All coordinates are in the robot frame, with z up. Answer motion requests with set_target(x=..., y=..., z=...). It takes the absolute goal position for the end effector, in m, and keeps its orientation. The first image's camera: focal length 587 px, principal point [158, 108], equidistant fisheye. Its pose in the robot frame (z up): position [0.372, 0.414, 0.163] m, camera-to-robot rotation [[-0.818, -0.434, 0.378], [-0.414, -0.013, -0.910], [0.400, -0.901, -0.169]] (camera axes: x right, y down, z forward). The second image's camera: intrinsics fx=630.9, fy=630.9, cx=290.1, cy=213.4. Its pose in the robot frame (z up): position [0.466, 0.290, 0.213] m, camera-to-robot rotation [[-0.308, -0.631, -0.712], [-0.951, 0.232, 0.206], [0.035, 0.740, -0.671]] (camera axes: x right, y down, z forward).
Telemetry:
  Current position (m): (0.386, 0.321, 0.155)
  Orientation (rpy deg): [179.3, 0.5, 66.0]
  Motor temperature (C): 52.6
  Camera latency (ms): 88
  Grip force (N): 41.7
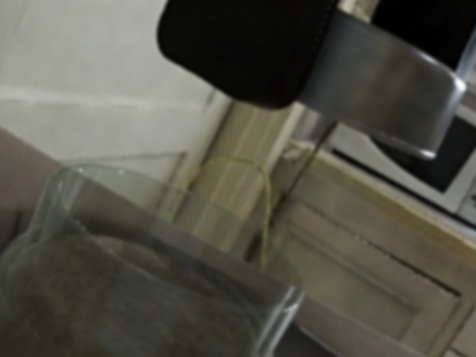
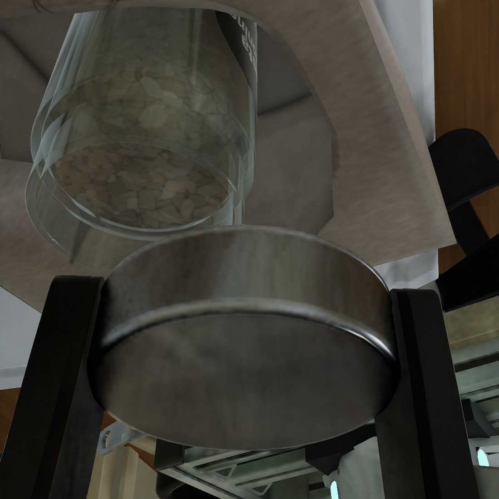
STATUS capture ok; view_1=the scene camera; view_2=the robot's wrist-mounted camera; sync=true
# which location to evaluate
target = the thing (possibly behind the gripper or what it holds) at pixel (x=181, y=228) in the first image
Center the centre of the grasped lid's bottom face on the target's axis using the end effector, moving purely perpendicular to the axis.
set_target(x=0.391, y=0.341, z=0.155)

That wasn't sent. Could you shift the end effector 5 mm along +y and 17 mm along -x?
set_target(x=0.369, y=0.326, z=0.155)
